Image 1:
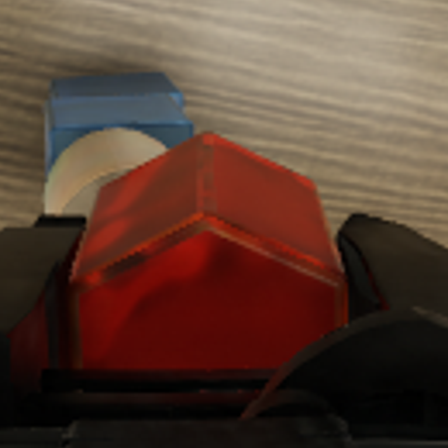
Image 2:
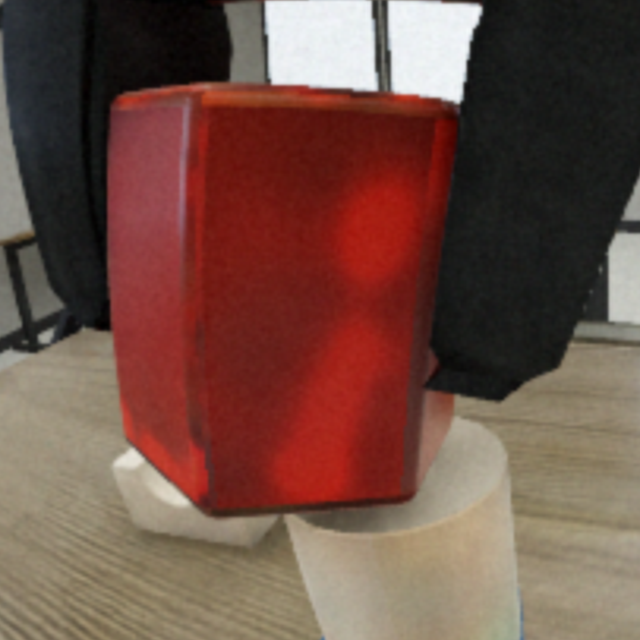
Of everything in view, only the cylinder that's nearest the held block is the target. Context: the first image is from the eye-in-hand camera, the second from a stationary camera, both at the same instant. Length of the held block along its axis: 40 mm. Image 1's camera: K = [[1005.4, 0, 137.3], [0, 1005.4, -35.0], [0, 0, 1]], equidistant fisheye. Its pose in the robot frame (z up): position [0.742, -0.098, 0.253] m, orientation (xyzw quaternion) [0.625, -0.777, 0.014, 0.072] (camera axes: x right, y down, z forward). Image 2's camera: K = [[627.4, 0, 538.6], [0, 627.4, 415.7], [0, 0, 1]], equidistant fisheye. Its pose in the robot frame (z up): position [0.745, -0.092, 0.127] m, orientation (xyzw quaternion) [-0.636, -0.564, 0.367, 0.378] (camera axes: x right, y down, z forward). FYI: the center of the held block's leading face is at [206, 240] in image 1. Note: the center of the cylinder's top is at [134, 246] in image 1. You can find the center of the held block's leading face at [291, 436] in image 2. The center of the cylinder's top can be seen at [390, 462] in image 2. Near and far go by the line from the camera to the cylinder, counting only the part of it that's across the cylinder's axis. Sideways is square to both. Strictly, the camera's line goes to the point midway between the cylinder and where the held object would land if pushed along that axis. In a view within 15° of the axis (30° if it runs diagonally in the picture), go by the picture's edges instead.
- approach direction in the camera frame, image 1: [-0.13, -0.07, 0.99]
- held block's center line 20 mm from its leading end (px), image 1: [206, 290]
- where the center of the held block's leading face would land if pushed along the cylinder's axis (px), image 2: [298, 467]
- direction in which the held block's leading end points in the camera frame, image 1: [0.06, -0.12, 0.99]
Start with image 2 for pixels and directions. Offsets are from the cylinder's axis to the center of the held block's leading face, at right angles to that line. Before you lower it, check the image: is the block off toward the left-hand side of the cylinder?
Yes
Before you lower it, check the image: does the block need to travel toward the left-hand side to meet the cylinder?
No
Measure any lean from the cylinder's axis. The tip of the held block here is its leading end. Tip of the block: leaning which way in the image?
Left
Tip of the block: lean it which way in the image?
Right
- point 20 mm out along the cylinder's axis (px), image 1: [150, 289]
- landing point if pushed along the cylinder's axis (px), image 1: [201, 232]
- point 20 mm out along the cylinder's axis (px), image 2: [365, 305]
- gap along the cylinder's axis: 4.3 mm
